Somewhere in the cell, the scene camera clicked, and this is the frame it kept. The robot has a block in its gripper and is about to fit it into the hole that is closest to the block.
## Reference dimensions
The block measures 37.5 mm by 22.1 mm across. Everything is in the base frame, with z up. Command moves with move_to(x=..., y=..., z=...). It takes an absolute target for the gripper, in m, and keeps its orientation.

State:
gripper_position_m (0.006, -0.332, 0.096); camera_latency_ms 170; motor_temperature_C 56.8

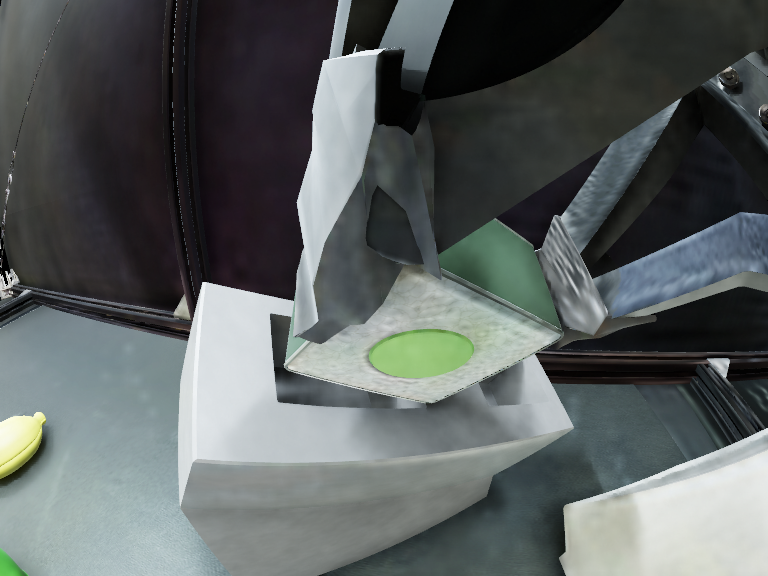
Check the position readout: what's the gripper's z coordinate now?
0.096
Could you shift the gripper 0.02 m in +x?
move_to(x=0.026, y=-0.332, z=0.096)
